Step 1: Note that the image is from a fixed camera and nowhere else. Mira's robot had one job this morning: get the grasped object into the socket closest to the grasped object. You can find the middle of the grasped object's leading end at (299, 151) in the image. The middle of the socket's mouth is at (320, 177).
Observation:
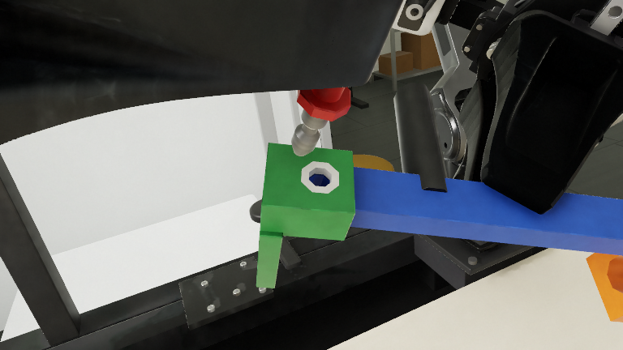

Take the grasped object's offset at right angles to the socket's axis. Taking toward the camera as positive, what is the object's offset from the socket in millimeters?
6.3 mm
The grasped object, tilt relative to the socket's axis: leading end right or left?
left
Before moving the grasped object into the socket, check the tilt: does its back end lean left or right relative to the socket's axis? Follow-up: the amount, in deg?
right, 9.3°
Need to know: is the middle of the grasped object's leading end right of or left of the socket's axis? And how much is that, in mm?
left, 6.8 mm
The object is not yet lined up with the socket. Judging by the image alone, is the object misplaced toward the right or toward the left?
Toward the left
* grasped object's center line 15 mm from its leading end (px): (317, 111)
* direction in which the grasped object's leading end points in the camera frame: [-0.28, 0.54, 0.79]
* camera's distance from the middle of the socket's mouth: 12.2 cm
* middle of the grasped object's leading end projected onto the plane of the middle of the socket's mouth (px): (293, 190)
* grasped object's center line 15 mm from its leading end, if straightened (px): (306, 109)
